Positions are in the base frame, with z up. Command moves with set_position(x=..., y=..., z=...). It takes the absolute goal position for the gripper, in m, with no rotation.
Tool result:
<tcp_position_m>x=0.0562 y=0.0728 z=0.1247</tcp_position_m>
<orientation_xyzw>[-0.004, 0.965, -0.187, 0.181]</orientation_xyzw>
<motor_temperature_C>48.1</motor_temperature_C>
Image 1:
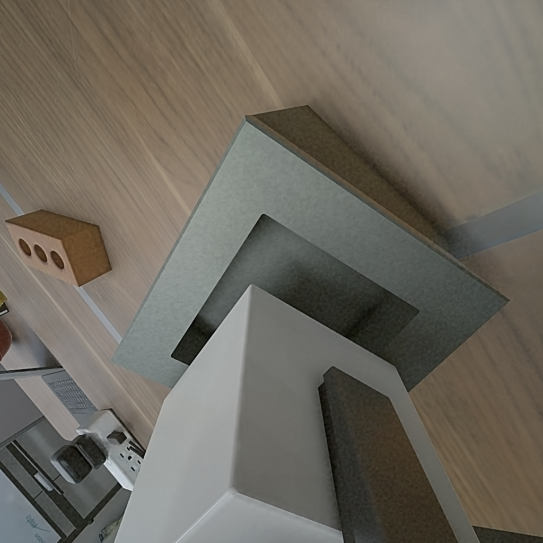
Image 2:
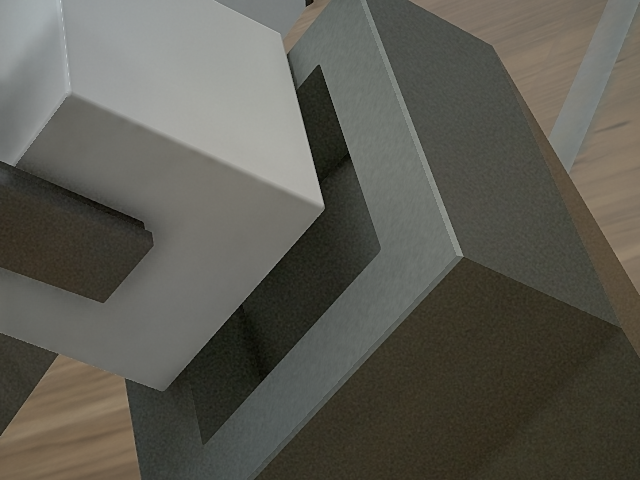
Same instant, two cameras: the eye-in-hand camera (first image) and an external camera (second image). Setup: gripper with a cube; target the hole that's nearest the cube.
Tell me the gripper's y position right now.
0.0728 m
